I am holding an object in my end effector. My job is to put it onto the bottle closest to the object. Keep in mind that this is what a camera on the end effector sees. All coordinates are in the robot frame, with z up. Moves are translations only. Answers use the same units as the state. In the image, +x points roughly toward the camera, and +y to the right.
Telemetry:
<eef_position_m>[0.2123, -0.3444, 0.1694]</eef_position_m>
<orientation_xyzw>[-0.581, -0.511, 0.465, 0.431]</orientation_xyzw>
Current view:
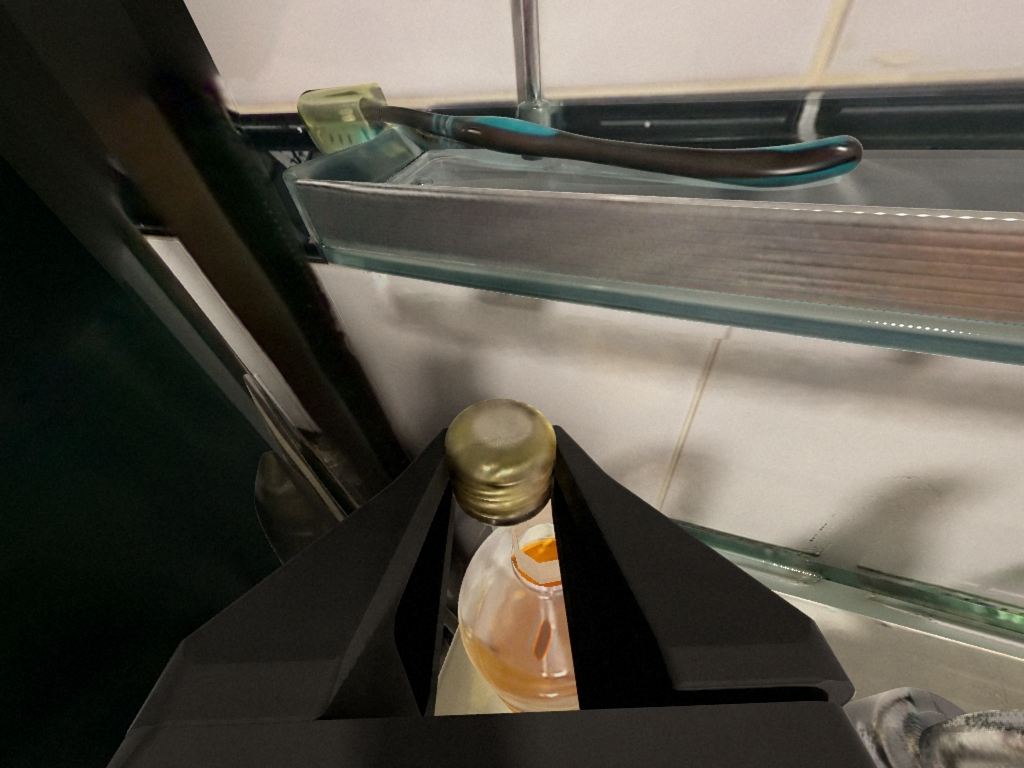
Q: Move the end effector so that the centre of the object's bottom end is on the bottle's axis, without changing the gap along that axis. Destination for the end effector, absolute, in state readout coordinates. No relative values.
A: [0.2155, -0.3342, 0.1694]

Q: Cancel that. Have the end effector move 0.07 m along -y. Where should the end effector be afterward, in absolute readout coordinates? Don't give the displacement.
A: [0.2123, -0.4144, 0.1694]
